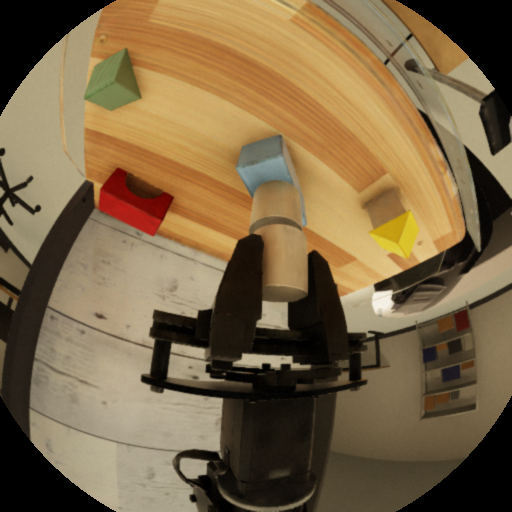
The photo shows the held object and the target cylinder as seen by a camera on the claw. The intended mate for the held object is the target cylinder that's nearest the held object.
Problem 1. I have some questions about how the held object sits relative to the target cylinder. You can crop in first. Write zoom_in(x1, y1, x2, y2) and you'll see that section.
zoom_in(210, 190, 340, 320)
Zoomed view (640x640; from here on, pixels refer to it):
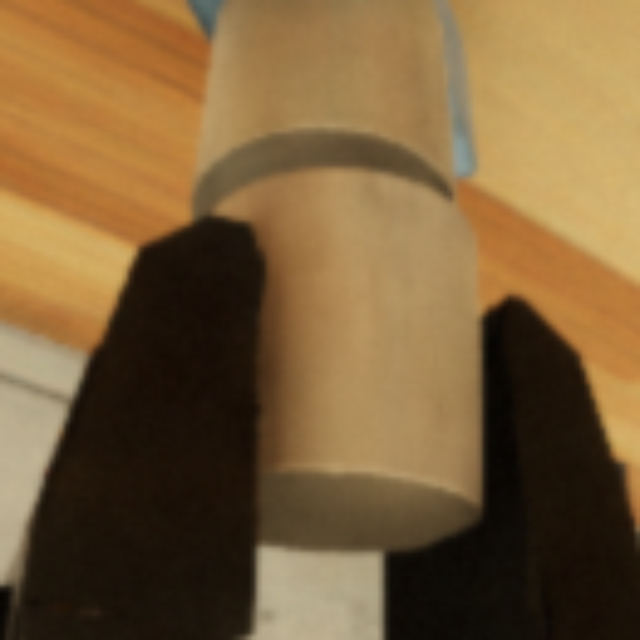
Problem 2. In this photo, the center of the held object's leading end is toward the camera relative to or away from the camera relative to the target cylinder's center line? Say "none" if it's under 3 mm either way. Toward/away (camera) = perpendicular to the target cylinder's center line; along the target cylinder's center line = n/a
none
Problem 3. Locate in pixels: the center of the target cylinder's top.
(323, 221)
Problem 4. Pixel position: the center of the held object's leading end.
(340, 244)
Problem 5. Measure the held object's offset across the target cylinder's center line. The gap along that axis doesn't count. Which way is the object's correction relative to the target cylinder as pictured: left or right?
Left
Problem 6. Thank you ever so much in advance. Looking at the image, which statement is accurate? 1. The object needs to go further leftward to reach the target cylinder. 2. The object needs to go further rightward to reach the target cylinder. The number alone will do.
1
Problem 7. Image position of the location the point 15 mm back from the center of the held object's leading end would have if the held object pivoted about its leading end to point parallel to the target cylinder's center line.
(337, 369)
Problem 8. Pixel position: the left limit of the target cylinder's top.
(189, 217)
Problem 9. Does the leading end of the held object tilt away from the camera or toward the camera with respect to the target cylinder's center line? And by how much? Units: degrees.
Toward, 6°
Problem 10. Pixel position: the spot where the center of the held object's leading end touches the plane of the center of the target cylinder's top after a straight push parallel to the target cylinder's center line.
(340, 220)
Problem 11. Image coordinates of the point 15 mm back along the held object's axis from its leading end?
(335, 376)
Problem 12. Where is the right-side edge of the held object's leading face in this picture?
(475, 249)
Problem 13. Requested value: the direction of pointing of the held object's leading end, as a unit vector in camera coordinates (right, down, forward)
[0.08, -0.89, 0.44]
